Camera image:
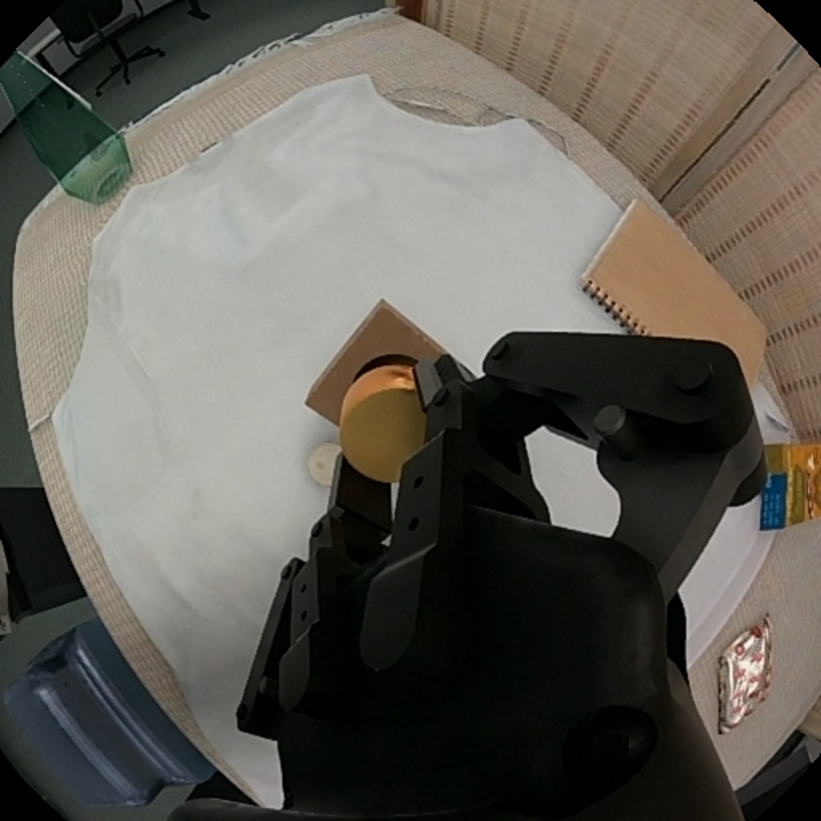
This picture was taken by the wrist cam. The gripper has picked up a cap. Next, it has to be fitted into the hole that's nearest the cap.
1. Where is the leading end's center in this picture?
(394, 414)

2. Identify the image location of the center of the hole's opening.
(393, 395)

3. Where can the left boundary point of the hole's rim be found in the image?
(351, 400)

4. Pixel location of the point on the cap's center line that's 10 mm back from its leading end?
(395, 426)

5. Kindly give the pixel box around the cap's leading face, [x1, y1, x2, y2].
[342, 364, 446, 458]

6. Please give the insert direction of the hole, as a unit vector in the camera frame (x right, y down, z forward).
[-0.09, -0.44, 0.89]

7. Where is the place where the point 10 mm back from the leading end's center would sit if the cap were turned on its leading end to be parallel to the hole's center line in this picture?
(395, 426)

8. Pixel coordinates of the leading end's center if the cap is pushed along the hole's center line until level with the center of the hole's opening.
(390, 381)

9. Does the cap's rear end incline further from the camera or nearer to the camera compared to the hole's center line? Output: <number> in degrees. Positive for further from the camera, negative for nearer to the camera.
0

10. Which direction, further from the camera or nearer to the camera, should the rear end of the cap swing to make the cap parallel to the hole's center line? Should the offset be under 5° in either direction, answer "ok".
ok

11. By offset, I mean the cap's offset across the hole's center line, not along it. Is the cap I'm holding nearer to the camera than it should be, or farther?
It's nearer than it should be.

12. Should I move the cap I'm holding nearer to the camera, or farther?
I should move it farther.
